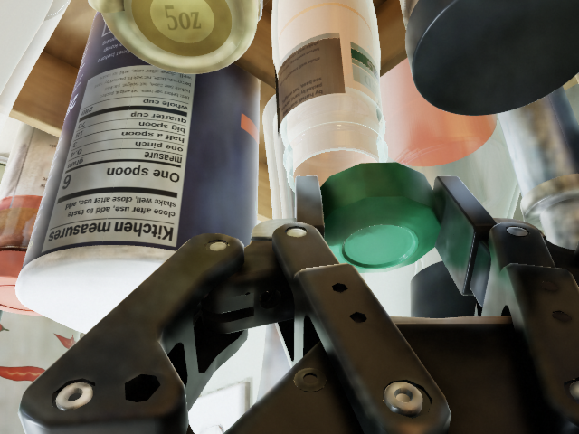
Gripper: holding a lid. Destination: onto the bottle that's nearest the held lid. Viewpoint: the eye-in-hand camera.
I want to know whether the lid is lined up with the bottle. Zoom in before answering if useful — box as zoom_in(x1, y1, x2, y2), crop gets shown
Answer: zoom_in(250, 70, 530, 350)
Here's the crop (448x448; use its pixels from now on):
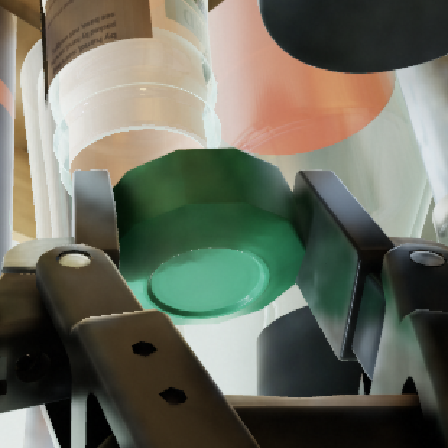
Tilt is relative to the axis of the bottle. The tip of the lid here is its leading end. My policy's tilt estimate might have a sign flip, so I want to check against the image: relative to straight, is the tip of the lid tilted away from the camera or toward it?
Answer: The tip is tilted away from the camera.
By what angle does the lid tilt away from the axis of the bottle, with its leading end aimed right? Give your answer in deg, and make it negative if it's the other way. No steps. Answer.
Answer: -2
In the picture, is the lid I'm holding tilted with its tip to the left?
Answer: Yes
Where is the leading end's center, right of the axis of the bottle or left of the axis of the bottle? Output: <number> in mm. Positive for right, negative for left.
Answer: 11
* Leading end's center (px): [194, 217]
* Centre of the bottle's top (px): [139, 174]
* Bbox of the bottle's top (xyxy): [60, 124, 219, 215]
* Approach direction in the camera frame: [-0.02, -0.86, 0.51]
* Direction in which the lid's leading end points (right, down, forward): [-0.02, -0.77, 0.64]
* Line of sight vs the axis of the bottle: 55°
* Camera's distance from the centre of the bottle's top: 17.6 cm
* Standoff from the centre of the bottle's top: 12 mm
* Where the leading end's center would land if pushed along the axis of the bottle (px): [188, 168]
